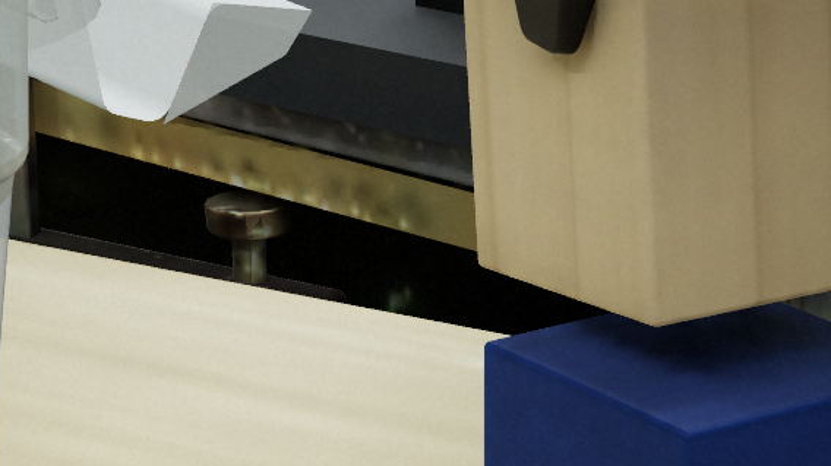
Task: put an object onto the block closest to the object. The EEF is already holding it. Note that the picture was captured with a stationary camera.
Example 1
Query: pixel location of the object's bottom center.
(701, 268)
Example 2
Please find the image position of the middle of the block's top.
(713, 353)
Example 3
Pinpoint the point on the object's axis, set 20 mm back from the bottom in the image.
(696, 144)
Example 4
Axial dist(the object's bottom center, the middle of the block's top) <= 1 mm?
No
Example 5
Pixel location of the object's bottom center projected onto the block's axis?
(714, 289)
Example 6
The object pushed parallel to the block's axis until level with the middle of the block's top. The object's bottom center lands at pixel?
(699, 331)
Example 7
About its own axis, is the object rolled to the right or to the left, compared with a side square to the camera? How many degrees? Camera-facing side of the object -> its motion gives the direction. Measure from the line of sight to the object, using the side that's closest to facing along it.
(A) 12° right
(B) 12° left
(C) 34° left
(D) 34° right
D
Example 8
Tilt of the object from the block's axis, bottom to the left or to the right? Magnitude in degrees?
3° right
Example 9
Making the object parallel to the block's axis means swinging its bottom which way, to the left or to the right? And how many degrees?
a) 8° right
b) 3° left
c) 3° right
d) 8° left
b
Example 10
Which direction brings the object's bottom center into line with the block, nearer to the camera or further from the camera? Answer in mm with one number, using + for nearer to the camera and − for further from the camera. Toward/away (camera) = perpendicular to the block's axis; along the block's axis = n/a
10.3
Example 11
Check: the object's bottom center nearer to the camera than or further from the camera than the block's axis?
Further
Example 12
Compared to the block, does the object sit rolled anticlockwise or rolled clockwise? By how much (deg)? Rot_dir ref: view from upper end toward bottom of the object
4° clockwise
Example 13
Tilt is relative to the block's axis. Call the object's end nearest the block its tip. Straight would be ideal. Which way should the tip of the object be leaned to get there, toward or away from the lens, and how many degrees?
Away from the lens, 4°
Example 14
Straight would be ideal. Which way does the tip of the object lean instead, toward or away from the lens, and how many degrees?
Toward the lens, 4°
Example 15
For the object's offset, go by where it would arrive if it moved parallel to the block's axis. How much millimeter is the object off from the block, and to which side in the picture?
2.2 mm to the left
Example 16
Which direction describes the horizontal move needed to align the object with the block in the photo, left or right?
Right
